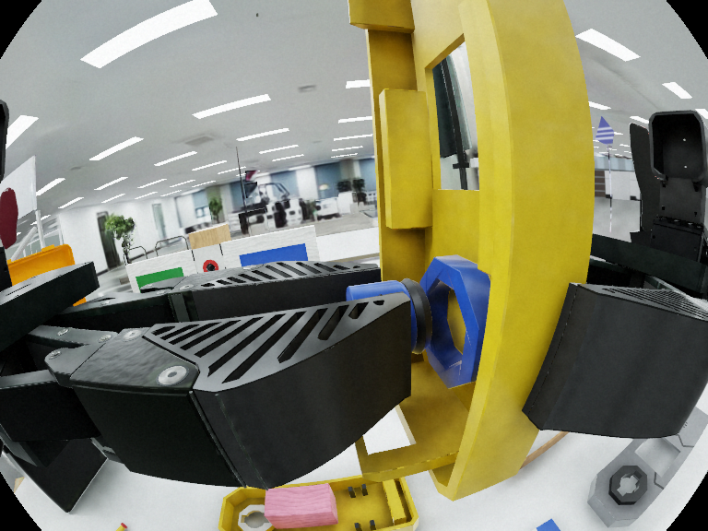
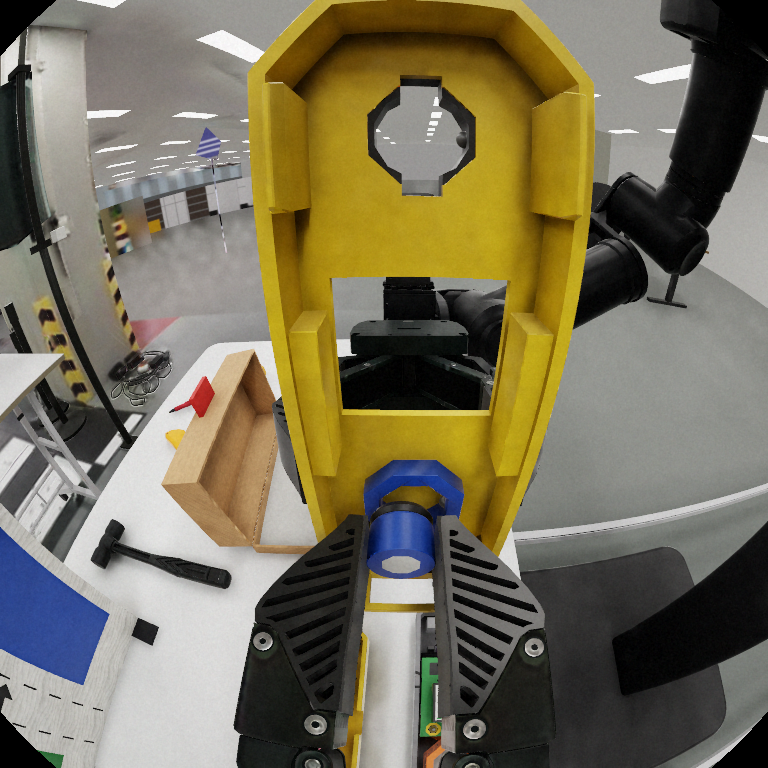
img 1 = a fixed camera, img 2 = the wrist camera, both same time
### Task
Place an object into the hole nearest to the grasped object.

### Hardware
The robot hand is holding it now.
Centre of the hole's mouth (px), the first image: [442, 325]
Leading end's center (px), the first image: [419, 314]
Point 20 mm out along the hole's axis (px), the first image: [374, 336]
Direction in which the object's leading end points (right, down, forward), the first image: [0.98, -0.12, 0.13]
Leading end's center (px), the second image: [401, 516]
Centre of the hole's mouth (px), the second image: [413, 508]
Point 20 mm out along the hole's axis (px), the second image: [414, 554]
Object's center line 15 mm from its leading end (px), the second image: [401, 553]
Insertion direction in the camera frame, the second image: [0.04, -0.52, 0.86]
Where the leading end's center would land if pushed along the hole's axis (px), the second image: [401, 505]
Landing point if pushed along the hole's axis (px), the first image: [436, 312]
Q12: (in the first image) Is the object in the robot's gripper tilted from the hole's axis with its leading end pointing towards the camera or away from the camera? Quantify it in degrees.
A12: Towards, 1.1°
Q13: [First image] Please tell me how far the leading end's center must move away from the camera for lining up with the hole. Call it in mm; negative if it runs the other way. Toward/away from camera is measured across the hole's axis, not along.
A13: -2.6
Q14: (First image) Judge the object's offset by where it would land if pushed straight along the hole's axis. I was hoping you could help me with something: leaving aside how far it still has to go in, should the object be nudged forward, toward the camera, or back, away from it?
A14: forward
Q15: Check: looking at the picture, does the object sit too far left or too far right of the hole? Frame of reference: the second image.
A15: Too far left
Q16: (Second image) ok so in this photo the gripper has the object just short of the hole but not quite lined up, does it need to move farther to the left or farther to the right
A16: farther to the right
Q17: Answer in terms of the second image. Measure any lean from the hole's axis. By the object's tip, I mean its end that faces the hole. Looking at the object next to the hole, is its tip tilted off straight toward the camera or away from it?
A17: Its tip is tilted off toward the camera.
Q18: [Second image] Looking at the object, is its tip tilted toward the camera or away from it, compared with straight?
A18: toward
